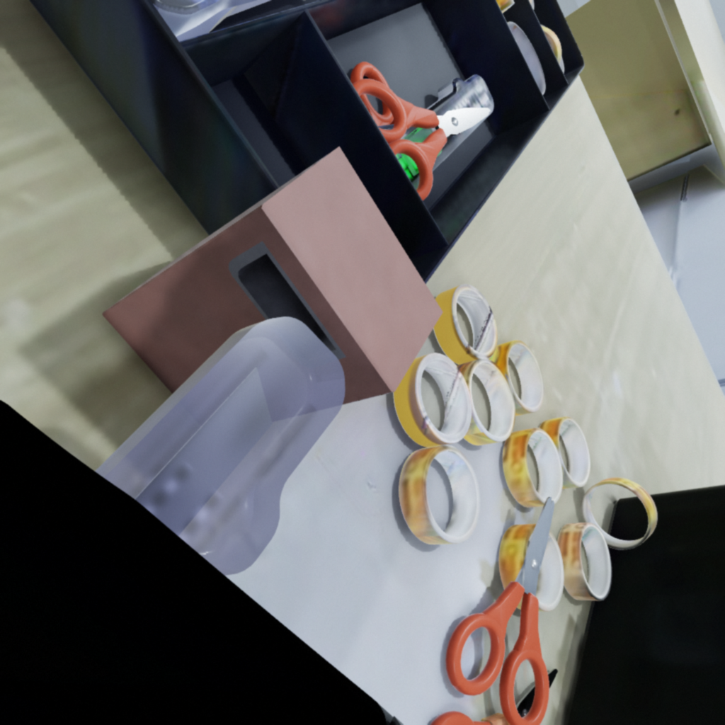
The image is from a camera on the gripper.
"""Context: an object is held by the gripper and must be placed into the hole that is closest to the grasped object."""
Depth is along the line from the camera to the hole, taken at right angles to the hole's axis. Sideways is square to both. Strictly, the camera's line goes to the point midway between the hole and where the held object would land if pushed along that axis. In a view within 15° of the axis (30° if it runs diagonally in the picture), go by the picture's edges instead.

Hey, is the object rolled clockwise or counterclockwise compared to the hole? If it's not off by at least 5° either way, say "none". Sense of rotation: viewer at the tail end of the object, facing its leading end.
none
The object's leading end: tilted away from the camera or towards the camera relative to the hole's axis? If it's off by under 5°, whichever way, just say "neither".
towards
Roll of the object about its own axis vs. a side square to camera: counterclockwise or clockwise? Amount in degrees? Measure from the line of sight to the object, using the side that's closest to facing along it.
clockwise, 19°
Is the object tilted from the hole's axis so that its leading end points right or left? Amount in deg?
0°
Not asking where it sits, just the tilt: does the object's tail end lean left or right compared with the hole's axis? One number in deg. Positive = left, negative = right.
0
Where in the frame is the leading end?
(310, 346)
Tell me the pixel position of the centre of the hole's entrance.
(285, 311)
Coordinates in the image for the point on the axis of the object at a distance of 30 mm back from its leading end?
(201, 471)
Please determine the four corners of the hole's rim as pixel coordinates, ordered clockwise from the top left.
(233, 272), (266, 253), (336, 349), (301, 361)
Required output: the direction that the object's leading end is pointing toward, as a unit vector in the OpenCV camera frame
[0.53, -0.68, 0.50]
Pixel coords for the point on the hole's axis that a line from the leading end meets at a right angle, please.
(267, 329)
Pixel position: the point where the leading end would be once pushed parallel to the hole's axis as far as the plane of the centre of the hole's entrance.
(326, 326)
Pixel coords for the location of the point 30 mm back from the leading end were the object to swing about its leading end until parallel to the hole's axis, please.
(213, 462)
